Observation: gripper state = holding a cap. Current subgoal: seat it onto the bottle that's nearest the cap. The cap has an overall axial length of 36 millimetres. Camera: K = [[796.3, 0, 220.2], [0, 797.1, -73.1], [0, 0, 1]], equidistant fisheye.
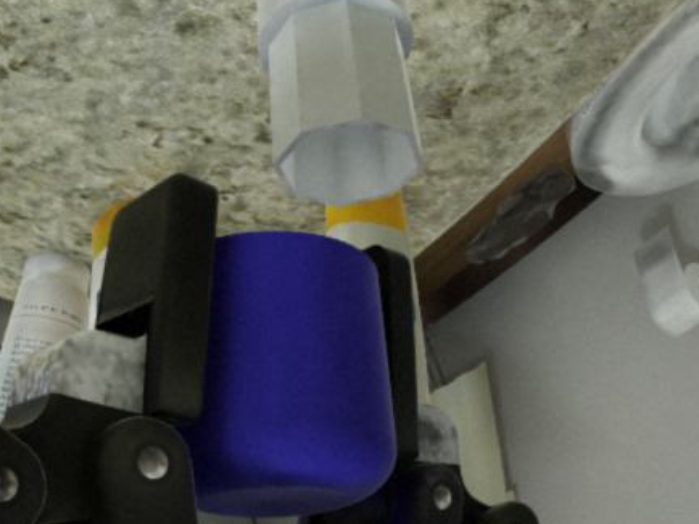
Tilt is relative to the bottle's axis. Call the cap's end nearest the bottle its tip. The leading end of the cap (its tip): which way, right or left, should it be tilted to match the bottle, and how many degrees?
Right, 2°
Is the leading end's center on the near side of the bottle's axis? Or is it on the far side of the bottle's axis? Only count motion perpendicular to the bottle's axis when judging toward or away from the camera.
near side
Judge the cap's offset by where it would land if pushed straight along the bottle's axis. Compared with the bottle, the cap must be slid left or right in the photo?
Right
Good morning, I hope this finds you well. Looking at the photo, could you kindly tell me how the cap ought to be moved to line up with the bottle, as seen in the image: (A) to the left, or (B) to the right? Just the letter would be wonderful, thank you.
B
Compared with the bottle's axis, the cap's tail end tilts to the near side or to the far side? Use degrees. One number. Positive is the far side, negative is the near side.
-1
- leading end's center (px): (265, 287)
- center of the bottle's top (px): (350, 166)
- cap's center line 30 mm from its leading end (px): (271, 464)
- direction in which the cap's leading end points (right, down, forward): [0.00, -0.60, 0.80]
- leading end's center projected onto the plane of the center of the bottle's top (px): (264, 133)
